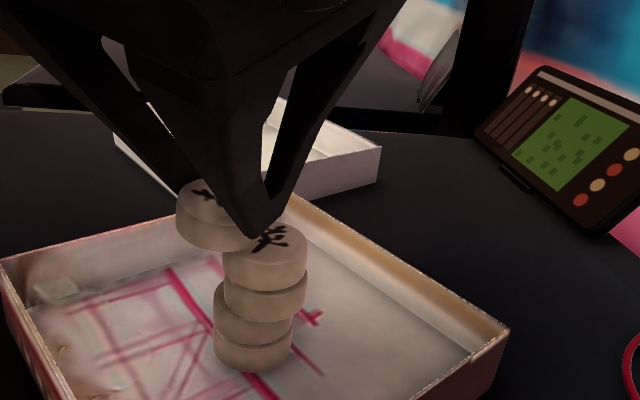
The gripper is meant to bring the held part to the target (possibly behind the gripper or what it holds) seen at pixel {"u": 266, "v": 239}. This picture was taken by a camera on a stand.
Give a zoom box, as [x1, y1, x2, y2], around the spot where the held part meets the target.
[90, 100, 380, 390]
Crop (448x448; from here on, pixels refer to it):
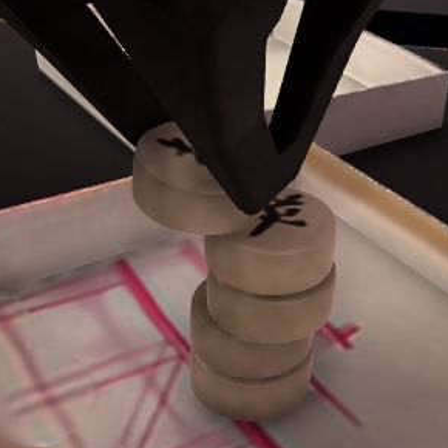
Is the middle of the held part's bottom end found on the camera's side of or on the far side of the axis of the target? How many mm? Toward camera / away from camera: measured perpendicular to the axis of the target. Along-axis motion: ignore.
2 mm to the far side
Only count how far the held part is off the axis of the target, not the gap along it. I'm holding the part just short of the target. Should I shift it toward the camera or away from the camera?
I should shift it toward the camera.
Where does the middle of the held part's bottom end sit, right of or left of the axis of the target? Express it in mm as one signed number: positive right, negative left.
-15
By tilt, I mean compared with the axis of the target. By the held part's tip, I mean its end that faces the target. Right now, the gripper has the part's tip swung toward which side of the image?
Left
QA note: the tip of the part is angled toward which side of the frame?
Left
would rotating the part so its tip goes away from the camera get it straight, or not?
no
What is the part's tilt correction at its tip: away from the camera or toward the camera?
The tip needs 4.6° toward the camera.
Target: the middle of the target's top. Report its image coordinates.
(272, 215)
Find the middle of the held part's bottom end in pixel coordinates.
(199, 196)
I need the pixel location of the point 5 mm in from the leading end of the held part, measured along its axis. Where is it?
(202, 175)
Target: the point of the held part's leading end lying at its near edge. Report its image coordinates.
(194, 236)
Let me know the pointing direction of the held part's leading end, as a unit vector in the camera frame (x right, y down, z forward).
[-0.21, 0.84, 0.49]
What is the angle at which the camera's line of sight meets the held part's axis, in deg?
55.4
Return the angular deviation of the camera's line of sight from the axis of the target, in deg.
59.0
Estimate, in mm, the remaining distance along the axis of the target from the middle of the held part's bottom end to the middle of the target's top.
2 mm
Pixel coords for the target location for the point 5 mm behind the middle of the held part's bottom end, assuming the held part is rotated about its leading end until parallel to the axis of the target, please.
(200, 174)
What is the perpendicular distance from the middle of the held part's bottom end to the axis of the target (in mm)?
15
